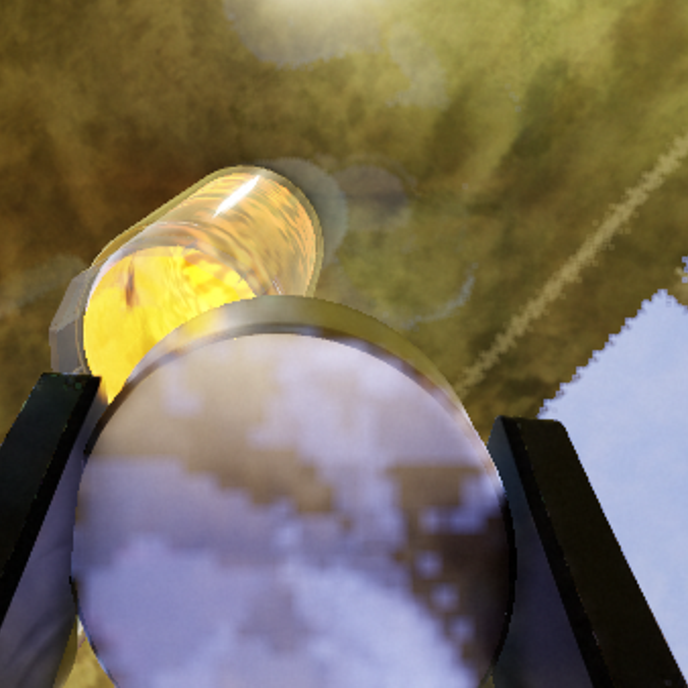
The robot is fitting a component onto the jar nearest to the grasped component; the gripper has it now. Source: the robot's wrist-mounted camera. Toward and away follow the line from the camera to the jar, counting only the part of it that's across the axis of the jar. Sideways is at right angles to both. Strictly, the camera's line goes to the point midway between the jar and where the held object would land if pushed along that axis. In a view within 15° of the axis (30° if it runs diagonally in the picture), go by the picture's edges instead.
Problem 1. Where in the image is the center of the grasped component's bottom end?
(285, 492)
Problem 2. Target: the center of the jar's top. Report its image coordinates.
(158, 365)
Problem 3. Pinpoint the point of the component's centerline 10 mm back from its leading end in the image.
(280, 535)
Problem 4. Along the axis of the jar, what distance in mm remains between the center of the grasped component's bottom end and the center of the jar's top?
27.1 mm
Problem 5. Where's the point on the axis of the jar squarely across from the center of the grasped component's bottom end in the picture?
(83, 448)
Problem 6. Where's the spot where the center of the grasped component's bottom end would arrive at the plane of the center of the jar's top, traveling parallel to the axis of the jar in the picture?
(312, 394)
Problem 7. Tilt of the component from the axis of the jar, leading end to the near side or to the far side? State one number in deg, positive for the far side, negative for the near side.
+10
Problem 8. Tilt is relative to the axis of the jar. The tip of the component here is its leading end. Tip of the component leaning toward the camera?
No
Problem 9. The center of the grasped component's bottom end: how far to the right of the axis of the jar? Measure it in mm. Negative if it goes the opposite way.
+23.4
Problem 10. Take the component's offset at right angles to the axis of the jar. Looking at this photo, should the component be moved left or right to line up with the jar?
It should be moved left.
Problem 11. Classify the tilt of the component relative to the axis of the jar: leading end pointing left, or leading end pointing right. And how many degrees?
1° left
